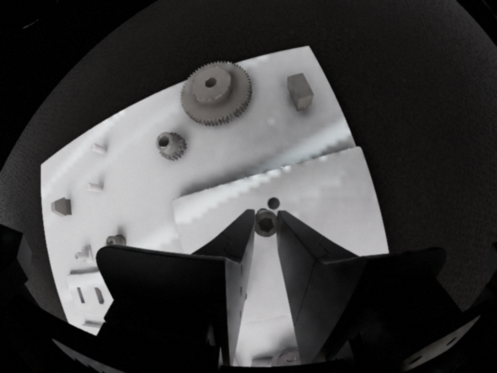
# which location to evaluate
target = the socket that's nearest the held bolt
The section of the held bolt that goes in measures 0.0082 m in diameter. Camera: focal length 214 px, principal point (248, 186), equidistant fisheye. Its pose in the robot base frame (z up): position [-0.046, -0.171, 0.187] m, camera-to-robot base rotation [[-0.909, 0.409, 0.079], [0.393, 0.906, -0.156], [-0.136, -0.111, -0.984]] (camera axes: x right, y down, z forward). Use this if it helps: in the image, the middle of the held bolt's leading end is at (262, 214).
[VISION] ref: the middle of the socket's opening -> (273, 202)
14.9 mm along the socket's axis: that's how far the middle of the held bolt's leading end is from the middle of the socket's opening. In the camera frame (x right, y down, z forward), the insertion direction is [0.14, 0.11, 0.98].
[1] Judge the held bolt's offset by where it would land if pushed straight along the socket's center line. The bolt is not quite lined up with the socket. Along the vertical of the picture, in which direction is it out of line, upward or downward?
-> Downward
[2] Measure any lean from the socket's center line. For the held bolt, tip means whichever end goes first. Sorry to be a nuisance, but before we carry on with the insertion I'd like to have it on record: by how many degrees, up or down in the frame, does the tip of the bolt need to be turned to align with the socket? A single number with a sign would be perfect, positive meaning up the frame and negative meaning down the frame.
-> -9°
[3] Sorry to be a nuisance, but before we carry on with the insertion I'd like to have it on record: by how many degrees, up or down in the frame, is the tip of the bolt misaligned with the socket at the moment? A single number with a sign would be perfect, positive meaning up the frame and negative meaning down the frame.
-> +9°
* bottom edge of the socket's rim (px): (273, 209)
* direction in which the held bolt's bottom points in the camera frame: [0.01, -0.04, 1.00]
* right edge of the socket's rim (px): (279, 202)
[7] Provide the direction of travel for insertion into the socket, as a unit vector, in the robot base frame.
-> [0.00, 0.00, -1.00]
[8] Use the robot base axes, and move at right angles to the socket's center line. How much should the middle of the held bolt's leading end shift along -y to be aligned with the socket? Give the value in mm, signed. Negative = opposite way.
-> 4.8
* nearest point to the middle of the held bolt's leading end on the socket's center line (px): (272, 201)
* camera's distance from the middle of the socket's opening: 14.7 cm
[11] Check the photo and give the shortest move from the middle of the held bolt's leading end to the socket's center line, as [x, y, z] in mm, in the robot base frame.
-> [-8.8, -4.8, 0.0]
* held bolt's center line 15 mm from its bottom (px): (264, 219)
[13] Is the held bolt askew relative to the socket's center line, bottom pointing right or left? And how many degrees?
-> left, 7 degrees
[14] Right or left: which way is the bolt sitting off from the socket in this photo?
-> left
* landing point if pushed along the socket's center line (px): (264, 214)
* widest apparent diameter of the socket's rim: 13 px
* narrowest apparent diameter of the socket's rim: 13 px
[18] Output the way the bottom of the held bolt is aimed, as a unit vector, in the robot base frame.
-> [0.05, -0.19, -0.98]
